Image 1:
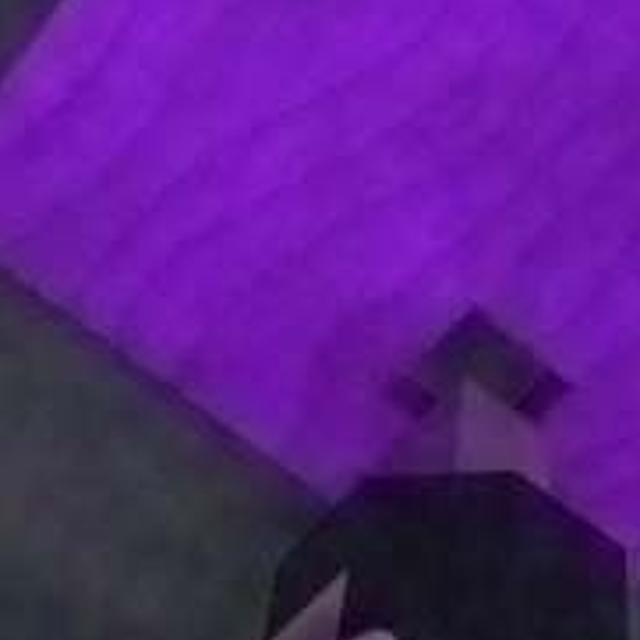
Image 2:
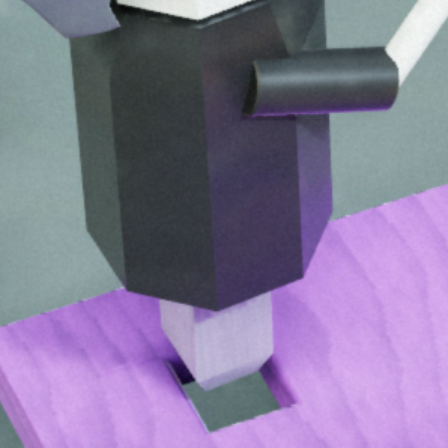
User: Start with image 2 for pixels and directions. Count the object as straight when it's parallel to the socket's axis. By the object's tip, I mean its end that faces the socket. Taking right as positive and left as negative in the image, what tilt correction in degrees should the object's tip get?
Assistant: -5°
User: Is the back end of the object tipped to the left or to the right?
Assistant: left
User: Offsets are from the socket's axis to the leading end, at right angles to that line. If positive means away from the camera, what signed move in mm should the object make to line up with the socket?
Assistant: -1.1 mm
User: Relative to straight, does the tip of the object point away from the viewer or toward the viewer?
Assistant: toward
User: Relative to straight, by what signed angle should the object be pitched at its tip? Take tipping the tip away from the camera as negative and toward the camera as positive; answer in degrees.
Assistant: -2°
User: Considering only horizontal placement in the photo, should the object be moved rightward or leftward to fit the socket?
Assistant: It should be moved rightward.
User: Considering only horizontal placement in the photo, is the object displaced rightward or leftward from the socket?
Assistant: It's displaced leftward.
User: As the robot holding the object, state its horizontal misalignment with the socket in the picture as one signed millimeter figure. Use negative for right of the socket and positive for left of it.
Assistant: +1.8 mm
